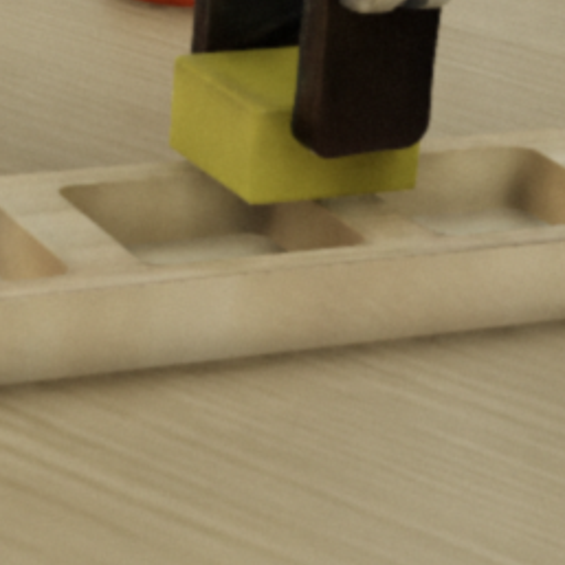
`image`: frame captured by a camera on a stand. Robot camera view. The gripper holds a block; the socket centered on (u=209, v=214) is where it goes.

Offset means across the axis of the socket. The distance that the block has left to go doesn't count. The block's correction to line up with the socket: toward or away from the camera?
Toward

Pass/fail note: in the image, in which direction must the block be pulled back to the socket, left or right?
Left

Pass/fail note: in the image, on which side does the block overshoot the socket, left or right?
Right

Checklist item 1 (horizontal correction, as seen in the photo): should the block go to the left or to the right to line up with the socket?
Left
